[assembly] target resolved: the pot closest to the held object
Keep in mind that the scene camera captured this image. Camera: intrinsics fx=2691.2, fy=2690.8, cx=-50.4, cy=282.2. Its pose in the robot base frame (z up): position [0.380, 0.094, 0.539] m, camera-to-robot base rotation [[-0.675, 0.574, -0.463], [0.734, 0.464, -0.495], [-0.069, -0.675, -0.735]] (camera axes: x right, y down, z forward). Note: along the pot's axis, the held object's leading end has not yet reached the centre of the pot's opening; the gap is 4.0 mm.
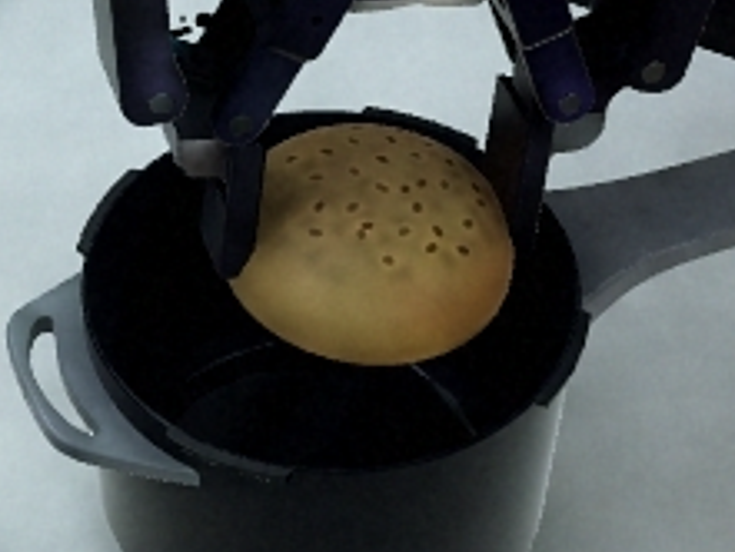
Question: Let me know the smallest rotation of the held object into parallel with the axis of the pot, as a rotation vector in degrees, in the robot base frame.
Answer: [4, 4, 0]

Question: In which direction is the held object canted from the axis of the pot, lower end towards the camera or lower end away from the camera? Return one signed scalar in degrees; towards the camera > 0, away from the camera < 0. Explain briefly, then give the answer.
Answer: Lower end at [364, 257]
20 mm back along its center line: [377, 195]
If it were straight, that would be at [368, 196]
The difference has a component of 1.5 px away from the camera
At about 3.21 px/mm, that's 1.5 / 3.21 = 0.5 mm
Its upper end leans asin(0.5 / 20) = 1° that way, so its lower end points towards the camera
So: 1

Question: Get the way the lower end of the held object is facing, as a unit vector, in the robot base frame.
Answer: [0.07, -0.07, -1.00]

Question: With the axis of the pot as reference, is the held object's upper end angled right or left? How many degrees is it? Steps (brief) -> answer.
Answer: Lower end at [364, 257]
20 mm back along its center line: [377, 195]
If it were straight, that would be at [368, 196]
The difference has a component of 8.7 px right
At about 4.54 px/mm, that's 8.7 / 4.54 = 1.9 mm
Its upper end leans asin(1.9 / 20) = 5° that way, so its lower end points left
So: right, 5°

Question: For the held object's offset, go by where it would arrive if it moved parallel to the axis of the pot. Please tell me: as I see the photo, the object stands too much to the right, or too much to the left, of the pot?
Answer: Too much to the right

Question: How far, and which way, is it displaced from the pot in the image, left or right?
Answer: 7.8 mm right

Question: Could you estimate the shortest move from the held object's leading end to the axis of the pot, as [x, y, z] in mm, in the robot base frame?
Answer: [8.3, -3.7, 0.0]

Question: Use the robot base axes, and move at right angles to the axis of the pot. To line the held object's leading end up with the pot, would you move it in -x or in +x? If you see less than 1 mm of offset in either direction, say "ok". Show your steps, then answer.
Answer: Move right ≈ -7.8 mm, along [-0.57, 0.82, 0.00]
Move away from the camera ≈ -4.8 mm, along [-0.82, -0.57, 0.00]
x: -7.8 × -0.57 + -4.8 × -0.82 = 8.4 mm
So: +x

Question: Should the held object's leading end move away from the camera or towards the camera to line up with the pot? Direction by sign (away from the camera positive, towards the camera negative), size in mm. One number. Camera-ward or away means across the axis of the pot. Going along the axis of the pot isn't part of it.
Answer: -4.8

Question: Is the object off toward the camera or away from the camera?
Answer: away from the camera
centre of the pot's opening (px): [328, 283]
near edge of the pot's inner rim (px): [316, 472]
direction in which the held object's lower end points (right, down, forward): [-0.03, 0.68, 0.73]
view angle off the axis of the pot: 42°
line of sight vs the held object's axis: 45°
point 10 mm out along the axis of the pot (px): [330, 253]
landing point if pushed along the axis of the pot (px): [364, 269]
